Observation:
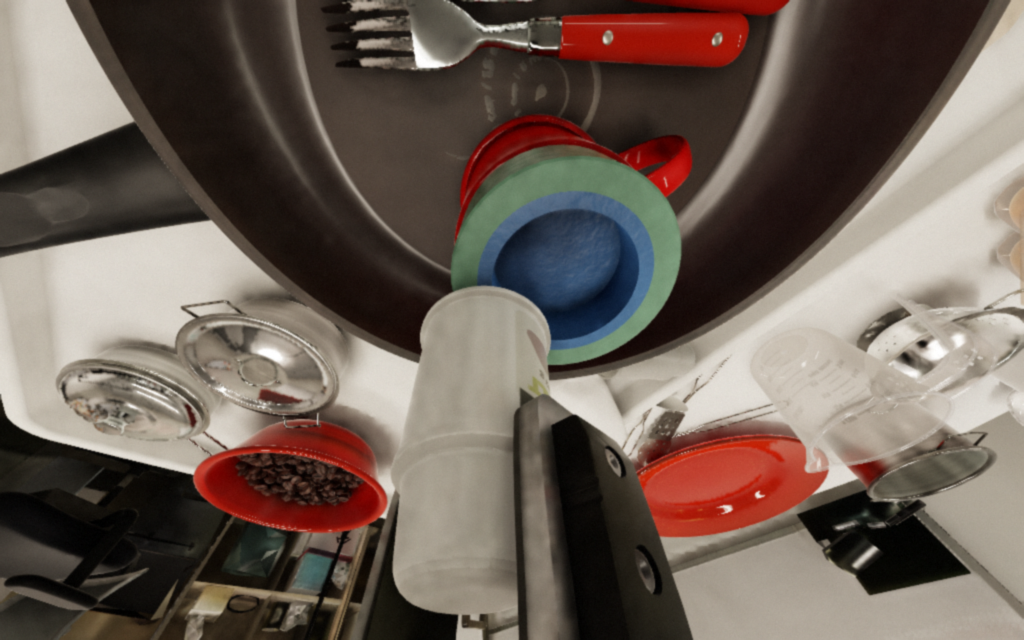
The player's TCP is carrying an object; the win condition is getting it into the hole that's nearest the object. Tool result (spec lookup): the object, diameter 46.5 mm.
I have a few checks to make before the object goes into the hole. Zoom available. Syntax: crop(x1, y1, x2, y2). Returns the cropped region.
crop(220, 60, 800, 640)
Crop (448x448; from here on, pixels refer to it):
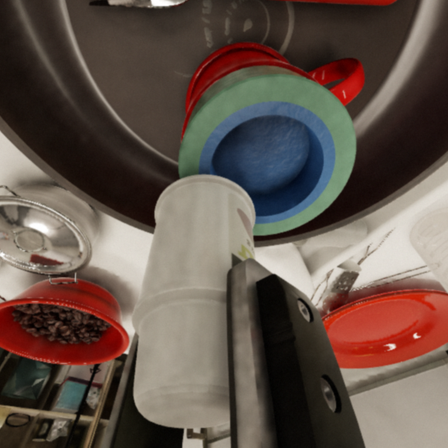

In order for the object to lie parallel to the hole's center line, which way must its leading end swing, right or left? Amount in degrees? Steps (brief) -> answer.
Leading end at (205, 217)
50 mm back along its center line: (198, 322)
If it were straight, that would be at (199, 322)
The difference has a component of 0.7 px left
At about 3.3 px/mm, that's 0.7 / 3.3 = 0.2 mm
Its back end leans asin(0.2 / 50) = 0° that way
=> 0 degrees

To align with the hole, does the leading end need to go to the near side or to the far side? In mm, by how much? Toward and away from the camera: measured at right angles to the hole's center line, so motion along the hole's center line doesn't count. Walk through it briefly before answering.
Leading end at (205, 217), hole at (266, 172)
Gap along the axis ≈ 1.2 mm
Pushed straight in, it lands at (205, 215)
Its miss has a component of 35.8 px to the far side
Scale that way ≈ 1.83 px/mm
Offset = 35.8 / 1.83 = 19.6 mm
=> Near side, 19.6 mm

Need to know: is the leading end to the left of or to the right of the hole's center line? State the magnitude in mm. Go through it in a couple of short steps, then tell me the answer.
Leading end at (205, 217), hole at (266, 172)
Gap along the axis ≈ 1.2 mm
Pushed straight in, it lands at (205, 215)
Its miss has a component of 64.5 px left
Scale that way ≈ 2.22 px/mm
Offset = 64.5 / 2.22 = 29.1 mm
=> Left, 29.1 mm

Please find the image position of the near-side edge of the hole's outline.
(265, 115)

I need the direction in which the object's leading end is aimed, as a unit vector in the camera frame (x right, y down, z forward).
[-0.03, -0.58, 0.81]
